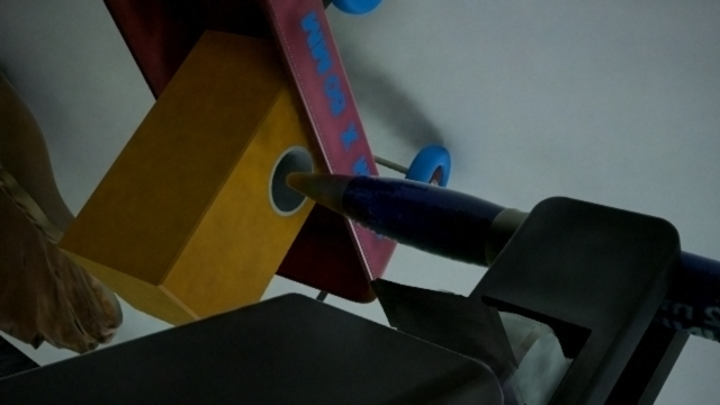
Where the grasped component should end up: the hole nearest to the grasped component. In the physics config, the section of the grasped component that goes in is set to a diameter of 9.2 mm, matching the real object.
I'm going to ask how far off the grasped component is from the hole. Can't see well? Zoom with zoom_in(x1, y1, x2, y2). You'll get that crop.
zoom_in(140, 20, 460, 340)
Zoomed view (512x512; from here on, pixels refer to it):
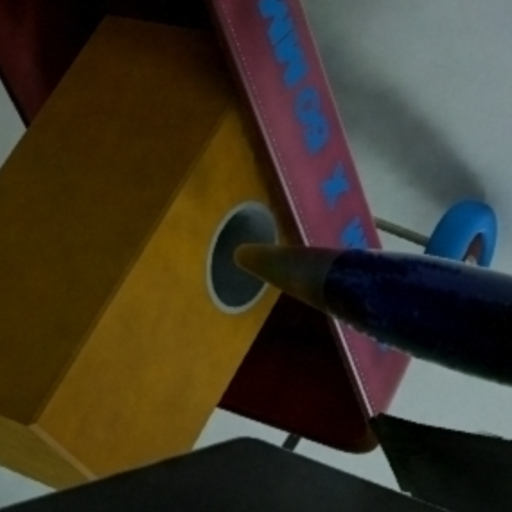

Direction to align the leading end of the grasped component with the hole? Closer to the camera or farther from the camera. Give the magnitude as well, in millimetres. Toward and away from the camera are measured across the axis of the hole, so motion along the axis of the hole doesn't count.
farther, 9.0 mm

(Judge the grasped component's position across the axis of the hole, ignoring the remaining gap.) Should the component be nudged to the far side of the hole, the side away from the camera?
Yes

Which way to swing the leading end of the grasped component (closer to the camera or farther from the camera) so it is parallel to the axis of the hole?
closer

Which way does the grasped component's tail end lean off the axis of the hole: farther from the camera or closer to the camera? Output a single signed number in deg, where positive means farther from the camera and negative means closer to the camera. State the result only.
-9

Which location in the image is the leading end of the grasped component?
(239, 254)

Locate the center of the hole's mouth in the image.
(243, 257)

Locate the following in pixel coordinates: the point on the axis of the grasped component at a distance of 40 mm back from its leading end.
(494, 326)

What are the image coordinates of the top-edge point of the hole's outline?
(257, 208)

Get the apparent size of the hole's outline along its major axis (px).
102 px

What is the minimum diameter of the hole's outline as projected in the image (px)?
60 px

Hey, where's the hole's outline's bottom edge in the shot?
(230, 307)

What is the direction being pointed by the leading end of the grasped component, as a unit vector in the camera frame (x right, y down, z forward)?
[-0.73, -0.21, 0.65]

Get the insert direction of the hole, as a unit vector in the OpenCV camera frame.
[-0.82, -0.22, 0.52]

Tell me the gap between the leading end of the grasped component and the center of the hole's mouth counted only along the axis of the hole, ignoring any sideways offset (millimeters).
5.9 mm

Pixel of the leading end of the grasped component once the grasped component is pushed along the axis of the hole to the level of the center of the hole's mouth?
(204, 244)
